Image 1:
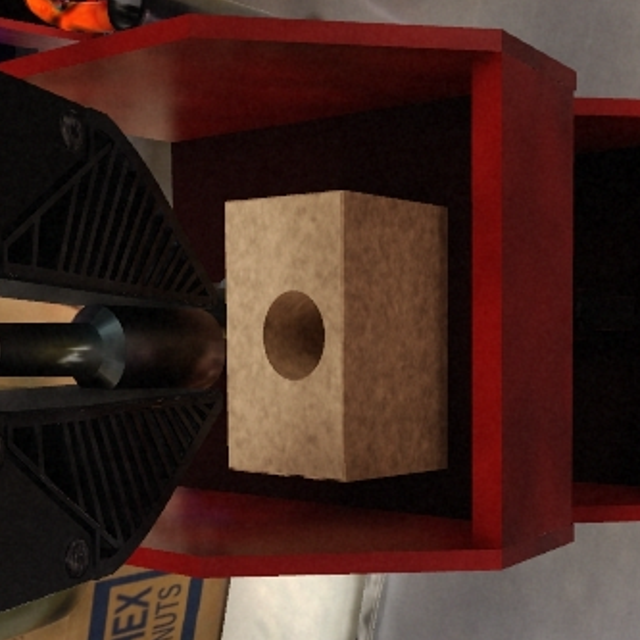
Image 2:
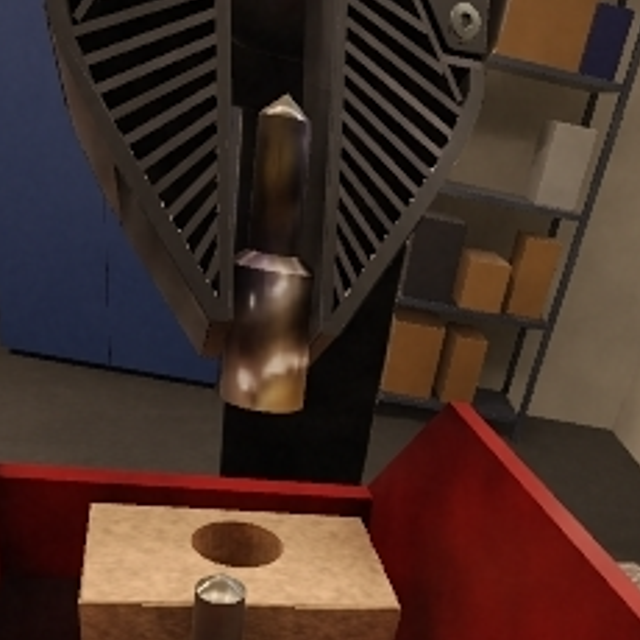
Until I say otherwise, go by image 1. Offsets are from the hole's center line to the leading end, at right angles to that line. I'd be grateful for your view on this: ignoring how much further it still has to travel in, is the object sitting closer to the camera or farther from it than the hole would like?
closer
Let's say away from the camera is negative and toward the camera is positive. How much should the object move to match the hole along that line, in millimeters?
-4.4 mm
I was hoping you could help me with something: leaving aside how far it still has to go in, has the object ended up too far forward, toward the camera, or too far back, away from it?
forward
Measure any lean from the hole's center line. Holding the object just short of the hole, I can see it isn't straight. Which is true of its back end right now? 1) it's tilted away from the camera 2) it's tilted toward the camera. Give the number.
2
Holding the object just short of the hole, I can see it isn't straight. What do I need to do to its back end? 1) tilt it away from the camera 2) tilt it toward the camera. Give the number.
1
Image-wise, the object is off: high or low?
Low
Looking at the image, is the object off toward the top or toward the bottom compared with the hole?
It's off toward the bottom of the image.
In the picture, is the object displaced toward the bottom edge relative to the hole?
Yes
